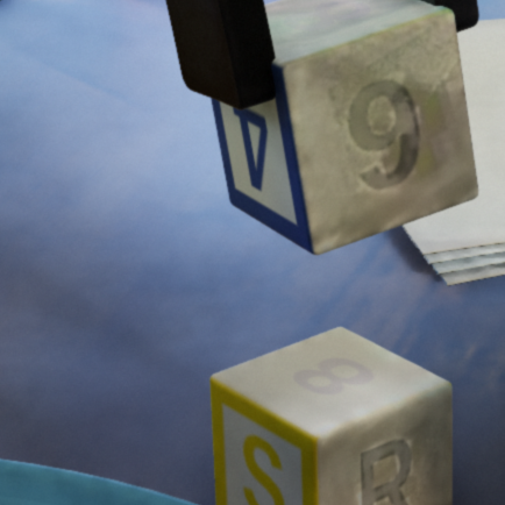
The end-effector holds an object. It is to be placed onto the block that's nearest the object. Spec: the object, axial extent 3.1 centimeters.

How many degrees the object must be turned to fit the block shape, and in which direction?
10.5° counterclockwise

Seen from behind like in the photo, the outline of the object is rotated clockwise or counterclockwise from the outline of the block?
clockwise

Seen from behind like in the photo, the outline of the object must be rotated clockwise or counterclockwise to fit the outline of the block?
counterclockwise

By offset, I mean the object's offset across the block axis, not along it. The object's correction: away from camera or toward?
Away from the camera.

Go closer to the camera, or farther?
Farther.

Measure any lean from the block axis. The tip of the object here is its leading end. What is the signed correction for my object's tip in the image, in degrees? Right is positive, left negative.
-7.3°

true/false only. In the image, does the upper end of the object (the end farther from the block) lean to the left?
true

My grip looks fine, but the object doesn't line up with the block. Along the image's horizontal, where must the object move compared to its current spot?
To the left of it.

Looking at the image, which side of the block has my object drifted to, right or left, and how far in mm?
Right, 4.3 mm
